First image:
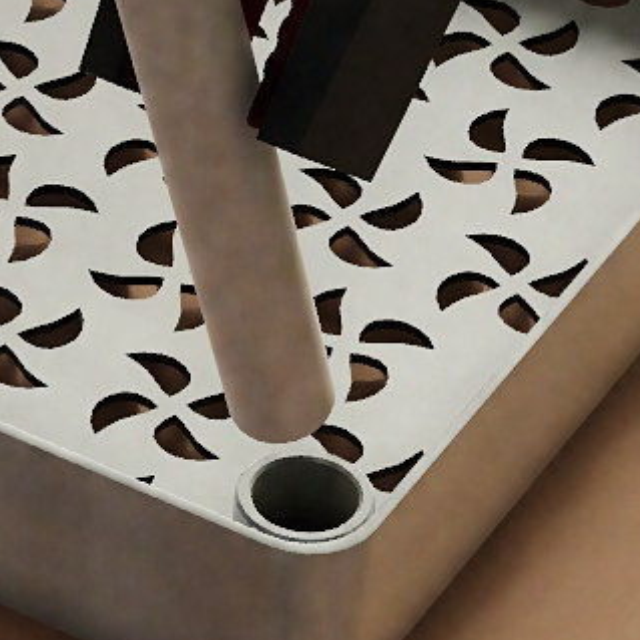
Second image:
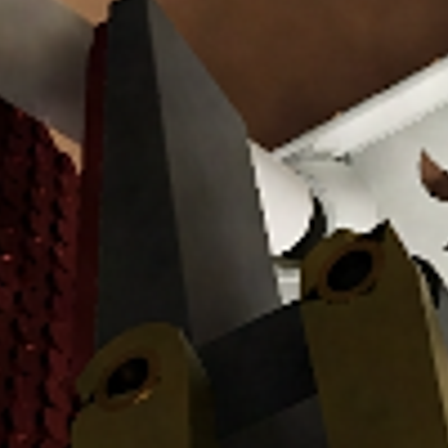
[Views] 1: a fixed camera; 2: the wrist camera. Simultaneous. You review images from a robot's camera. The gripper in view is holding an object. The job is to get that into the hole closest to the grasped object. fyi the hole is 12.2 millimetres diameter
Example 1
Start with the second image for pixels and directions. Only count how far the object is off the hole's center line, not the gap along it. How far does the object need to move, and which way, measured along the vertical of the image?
2.0 mm toward the bottom
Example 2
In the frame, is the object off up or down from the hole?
up
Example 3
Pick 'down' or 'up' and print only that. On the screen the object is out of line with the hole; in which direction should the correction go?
down
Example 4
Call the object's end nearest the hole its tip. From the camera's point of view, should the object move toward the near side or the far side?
Toward the far side.
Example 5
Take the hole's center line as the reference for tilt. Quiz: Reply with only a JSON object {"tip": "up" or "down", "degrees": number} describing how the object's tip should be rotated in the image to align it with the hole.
{"tip": "up", "degrees": 21}
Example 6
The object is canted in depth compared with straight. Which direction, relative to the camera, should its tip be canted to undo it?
Away from the camera
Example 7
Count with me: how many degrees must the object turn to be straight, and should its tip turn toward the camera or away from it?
3 degrees, away from the camera.
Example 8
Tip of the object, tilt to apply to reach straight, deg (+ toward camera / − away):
-3°
